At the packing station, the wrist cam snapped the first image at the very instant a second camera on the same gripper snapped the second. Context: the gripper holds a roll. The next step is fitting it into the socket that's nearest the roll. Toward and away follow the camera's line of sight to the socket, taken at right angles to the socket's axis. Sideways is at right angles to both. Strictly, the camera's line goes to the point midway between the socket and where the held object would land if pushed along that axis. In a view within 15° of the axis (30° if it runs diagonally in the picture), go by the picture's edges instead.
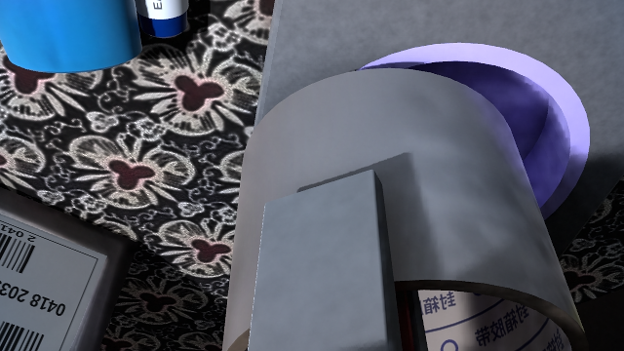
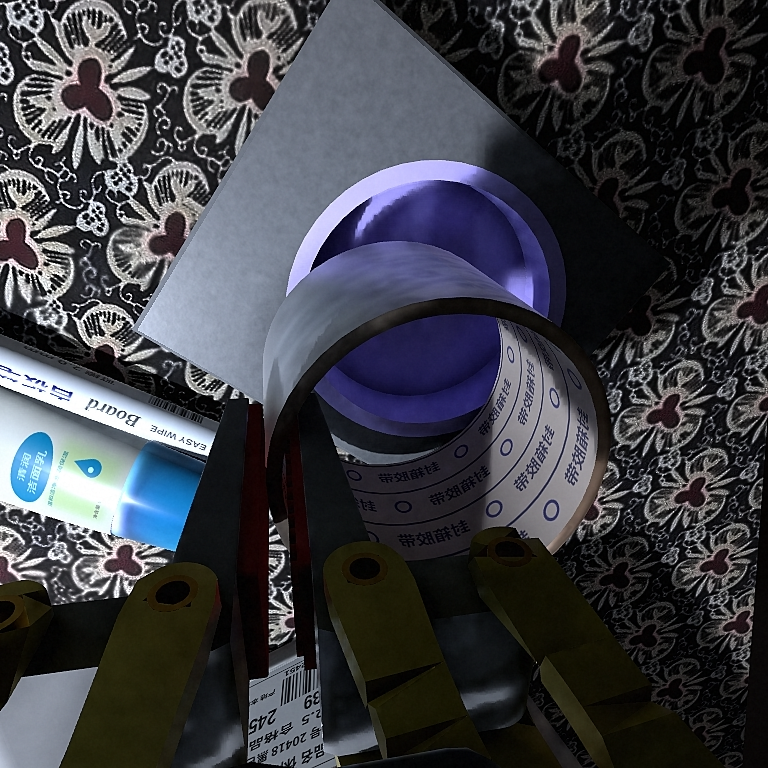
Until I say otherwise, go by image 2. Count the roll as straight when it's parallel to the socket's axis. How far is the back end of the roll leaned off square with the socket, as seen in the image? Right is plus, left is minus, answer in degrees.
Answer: 3°
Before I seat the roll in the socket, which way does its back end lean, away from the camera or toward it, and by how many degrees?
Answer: Away from the camera, by 3 degrees.
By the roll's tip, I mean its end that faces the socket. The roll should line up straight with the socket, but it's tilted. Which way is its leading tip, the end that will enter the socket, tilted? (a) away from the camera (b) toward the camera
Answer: b
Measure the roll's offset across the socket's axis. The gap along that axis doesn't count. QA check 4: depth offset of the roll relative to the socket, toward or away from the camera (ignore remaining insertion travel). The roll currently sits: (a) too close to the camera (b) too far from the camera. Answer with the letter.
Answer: b
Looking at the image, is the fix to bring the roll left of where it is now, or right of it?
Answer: The fix is to bring it right.
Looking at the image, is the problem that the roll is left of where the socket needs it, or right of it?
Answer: It's left of it.
